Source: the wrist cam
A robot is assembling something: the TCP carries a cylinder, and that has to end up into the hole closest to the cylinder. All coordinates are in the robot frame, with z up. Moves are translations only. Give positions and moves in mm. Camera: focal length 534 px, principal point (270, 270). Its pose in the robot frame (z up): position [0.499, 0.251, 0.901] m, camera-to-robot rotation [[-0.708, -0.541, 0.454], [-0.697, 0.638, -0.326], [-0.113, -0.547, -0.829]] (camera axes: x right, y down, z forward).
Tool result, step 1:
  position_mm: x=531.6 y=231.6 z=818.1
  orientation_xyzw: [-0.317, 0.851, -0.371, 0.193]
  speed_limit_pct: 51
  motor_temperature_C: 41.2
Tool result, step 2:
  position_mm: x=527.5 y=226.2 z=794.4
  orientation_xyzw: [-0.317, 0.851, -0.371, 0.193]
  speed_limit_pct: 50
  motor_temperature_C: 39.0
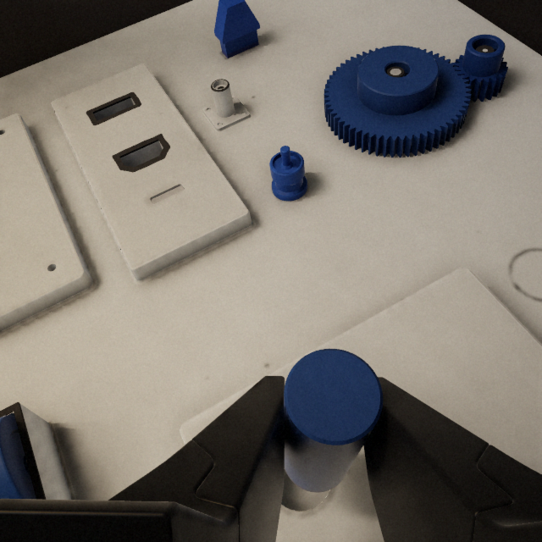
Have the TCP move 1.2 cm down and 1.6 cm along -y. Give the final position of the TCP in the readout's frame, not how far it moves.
x=527.5 y=210.2 z=782.4

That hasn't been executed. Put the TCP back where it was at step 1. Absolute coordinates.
x=531.6 y=231.6 z=818.1

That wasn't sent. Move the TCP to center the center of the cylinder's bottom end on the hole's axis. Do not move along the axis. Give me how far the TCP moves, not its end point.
x=3.4 y=3.7 z=0.0
